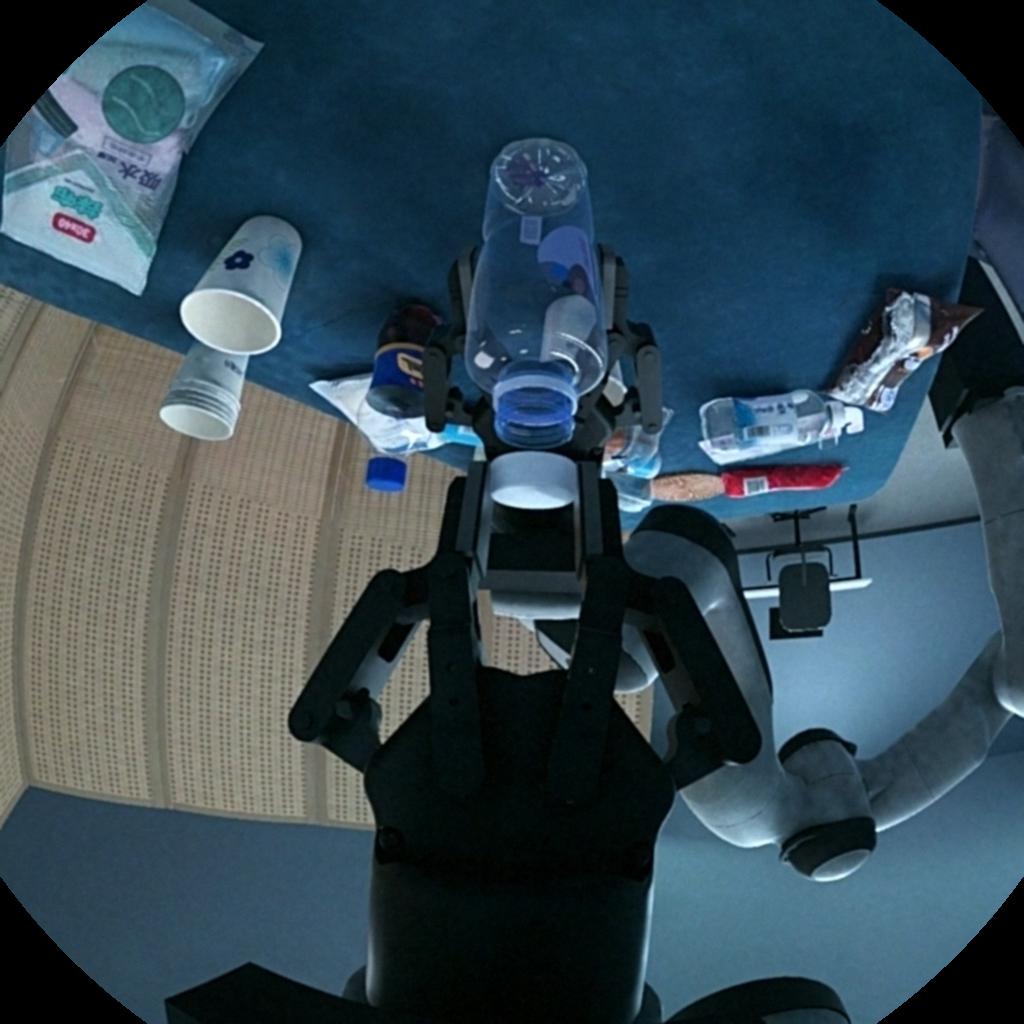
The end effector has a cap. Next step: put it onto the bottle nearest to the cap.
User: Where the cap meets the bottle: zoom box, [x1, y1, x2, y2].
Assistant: [450, 380, 610, 540]
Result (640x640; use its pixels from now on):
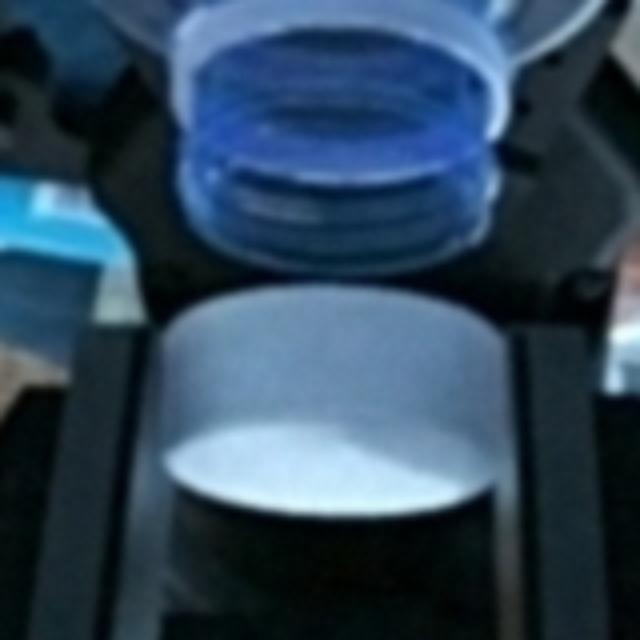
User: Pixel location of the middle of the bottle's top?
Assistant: (337, 216)
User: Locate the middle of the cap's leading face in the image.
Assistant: (335, 348)
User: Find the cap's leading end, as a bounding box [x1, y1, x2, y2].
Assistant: [164, 284, 506, 402]
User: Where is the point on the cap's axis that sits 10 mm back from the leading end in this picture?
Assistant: (332, 452)
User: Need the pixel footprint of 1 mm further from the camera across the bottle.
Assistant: 4.7
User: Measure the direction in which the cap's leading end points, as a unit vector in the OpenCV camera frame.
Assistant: [0.05, -0.97, 0.24]
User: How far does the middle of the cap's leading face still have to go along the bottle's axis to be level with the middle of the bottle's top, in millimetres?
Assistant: 11 mm
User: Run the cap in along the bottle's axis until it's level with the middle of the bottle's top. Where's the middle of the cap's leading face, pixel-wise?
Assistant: (338, 243)
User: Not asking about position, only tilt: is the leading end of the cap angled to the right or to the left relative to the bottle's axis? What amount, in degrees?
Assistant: 0°
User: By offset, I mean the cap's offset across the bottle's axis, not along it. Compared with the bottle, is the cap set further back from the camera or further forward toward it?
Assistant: Further back
